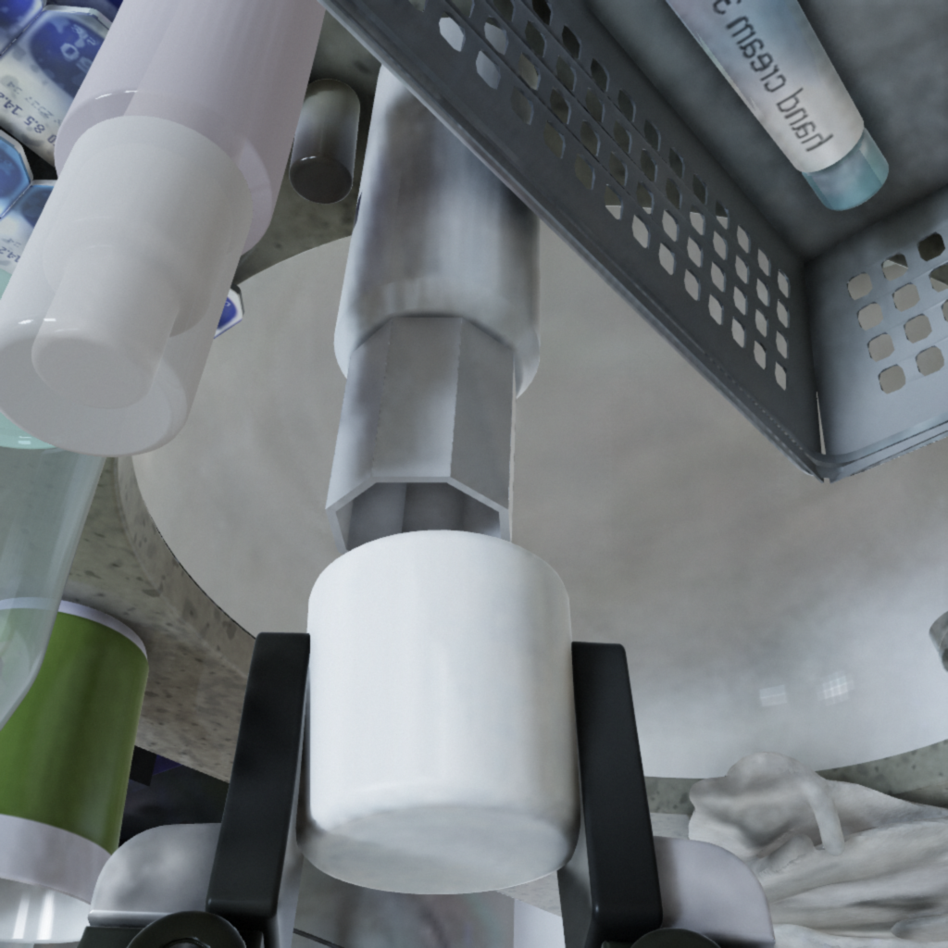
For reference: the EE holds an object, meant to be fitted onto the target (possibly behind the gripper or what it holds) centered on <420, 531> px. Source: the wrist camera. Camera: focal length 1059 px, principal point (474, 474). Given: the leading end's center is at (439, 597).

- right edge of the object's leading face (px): (565, 600)
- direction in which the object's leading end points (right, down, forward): [-0.02, -0.78, 0.62]
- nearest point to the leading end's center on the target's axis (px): (410, 627)
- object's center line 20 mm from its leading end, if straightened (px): (428, 737)
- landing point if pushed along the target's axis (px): (447, 498)

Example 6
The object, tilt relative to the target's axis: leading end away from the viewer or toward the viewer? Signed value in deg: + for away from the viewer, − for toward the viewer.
1

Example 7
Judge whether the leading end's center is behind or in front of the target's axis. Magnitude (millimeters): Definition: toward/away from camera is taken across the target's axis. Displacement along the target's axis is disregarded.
9.0 mm in front

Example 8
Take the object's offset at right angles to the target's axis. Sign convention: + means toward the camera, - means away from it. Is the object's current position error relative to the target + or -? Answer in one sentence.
The error is +.

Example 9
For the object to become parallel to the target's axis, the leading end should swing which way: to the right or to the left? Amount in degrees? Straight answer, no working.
4 degrees right

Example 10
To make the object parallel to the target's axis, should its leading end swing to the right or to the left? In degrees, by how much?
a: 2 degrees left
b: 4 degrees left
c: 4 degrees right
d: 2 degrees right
c

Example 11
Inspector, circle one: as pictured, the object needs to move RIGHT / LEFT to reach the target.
Left

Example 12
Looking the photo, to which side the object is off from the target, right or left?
Right
